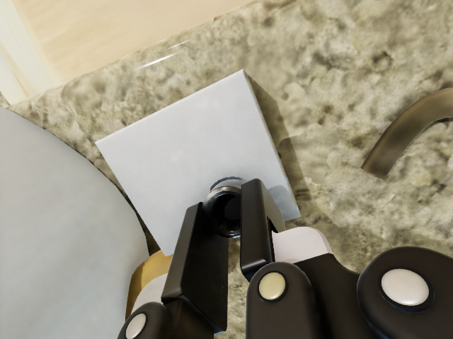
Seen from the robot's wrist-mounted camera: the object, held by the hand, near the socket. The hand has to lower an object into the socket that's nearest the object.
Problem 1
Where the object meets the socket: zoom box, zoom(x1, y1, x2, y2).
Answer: zoom(190, 130, 300, 240)
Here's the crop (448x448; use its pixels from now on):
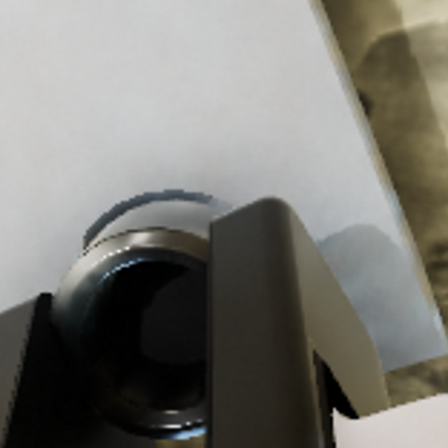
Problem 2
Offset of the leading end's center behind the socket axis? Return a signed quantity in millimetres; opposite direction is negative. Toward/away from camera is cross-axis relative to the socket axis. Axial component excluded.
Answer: -4.4
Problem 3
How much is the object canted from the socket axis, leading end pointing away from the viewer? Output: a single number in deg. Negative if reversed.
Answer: 8.5
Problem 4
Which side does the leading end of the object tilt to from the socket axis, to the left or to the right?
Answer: right
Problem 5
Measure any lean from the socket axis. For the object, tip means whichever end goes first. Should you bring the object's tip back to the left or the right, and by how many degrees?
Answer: The left, 6.1°
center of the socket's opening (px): (176,288)
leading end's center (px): (178,294)
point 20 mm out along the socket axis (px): (154,393)
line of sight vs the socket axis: 28.7°
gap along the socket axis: 9.1 mm
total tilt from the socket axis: 10.5°
